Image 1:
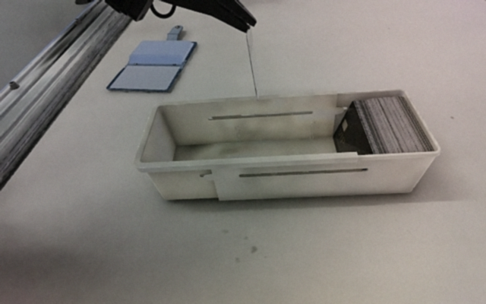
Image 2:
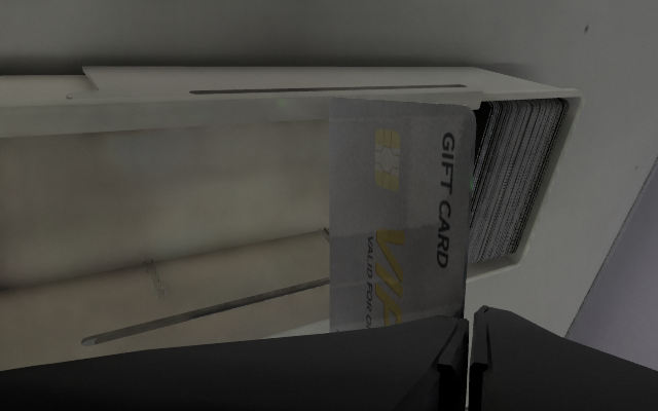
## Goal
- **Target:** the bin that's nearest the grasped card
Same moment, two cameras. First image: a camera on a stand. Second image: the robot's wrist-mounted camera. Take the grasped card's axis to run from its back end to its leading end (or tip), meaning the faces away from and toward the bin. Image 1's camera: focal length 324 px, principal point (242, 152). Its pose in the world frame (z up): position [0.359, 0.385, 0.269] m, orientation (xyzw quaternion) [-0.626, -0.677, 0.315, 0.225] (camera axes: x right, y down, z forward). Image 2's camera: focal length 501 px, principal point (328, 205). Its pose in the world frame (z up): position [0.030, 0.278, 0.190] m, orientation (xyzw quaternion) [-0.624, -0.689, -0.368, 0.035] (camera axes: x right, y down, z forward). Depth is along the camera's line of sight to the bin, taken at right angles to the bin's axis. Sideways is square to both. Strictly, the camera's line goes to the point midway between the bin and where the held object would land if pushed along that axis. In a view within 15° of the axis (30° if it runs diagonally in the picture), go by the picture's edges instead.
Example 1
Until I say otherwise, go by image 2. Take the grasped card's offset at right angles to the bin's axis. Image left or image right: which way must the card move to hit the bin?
Image right
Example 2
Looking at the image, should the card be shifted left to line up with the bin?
No
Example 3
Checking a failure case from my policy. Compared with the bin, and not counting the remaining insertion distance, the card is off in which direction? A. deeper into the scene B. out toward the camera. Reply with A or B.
B
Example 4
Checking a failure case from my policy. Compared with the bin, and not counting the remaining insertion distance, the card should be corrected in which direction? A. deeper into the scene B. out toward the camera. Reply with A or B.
A
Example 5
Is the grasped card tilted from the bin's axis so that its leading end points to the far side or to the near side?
Far side
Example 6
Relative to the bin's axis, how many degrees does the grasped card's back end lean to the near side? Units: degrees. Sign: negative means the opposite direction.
16
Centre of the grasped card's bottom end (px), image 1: (258, 86)
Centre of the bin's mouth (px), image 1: (281, 125)
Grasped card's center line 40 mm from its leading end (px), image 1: (251, 43)
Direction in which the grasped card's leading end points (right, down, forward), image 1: [0.18, 0.86, 0.47]
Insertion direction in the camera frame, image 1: [0.09, 0.71, 0.70]
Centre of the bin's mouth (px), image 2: (322, 230)
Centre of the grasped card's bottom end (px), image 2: (330, 255)
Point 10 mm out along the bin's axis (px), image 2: (336, 245)
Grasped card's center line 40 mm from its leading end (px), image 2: (415, 314)
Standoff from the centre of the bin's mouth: 35.1 mm
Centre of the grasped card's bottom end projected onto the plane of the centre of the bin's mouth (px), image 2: (275, 197)
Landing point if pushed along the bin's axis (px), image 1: (260, 115)
